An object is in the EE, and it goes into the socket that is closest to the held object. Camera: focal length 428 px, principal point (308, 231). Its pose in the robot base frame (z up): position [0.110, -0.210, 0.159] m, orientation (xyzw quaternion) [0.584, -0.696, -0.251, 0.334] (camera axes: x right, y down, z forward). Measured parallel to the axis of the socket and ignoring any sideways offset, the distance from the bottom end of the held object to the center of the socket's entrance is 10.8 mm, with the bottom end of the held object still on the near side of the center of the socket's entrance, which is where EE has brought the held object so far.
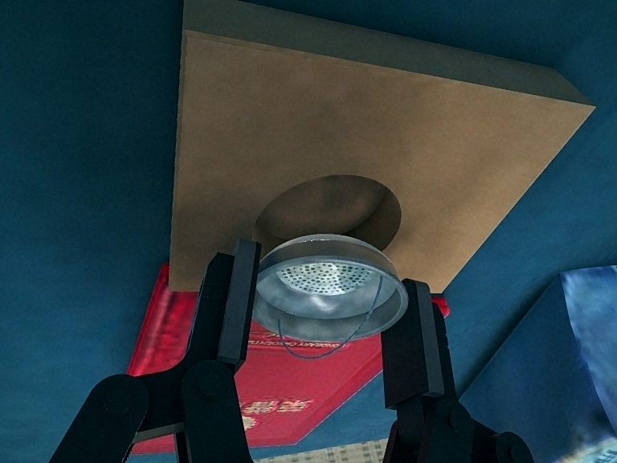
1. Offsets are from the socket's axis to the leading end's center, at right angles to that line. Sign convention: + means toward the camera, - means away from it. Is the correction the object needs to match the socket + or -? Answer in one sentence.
The correction is +.

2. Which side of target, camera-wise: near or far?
Far.
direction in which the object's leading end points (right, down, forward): [0.02, -0.77, 0.64]

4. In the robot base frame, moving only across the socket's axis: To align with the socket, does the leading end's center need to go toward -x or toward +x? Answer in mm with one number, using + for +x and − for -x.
5.0
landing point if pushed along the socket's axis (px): (319, 243)

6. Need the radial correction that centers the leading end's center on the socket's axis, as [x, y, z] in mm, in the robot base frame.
[5.0, -3.4, 0.0]
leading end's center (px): (325, 267)

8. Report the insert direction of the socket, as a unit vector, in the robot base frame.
[0.00, 0.00, -1.00]

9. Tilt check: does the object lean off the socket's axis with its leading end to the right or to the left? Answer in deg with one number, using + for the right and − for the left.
11

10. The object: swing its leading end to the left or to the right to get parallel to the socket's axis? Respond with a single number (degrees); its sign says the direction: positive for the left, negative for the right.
11
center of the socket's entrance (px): (327, 232)
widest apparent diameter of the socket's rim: 152 px
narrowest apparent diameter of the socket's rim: 98 px

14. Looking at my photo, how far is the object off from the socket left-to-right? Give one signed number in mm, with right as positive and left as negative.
-3.9 mm
